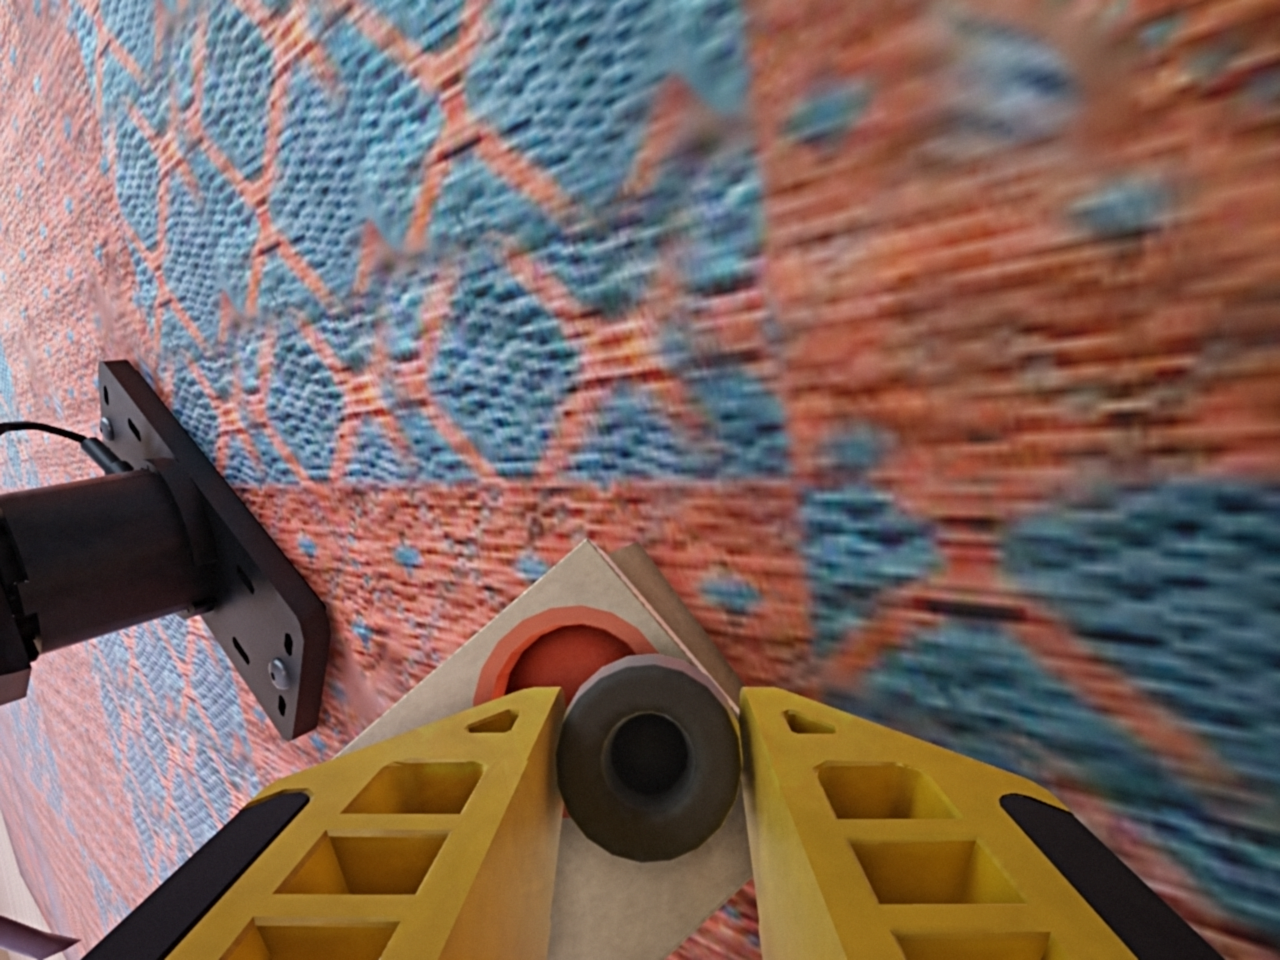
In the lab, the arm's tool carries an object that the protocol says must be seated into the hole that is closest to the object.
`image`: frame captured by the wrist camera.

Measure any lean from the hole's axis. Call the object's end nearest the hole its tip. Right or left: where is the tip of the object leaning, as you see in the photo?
left
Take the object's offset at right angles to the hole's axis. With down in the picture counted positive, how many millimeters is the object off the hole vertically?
3.8 mm
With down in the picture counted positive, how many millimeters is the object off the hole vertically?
3.8 mm
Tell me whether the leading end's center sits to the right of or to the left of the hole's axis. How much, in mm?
13.1 mm right
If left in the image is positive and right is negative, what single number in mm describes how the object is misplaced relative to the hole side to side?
-13.1 mm
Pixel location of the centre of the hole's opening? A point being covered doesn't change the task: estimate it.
[572, 708]
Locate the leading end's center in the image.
[650, 746]
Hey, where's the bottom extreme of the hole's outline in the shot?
[571, 798]
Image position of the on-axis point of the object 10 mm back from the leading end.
[648, 757]
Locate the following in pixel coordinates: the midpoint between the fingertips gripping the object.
[648, 715]
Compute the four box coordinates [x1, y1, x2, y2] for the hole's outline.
[490, 624, 655, 797]
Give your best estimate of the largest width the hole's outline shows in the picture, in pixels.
174
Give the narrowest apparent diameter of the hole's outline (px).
164
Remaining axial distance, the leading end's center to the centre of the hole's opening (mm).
Hard to tell when looking along the axis: about 4 to 17 mm. A side view would settle it.
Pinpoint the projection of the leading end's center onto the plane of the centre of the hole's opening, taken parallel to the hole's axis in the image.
[654, 734]
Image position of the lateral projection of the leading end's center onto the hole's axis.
[558, 718]
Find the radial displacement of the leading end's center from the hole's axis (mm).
13.6
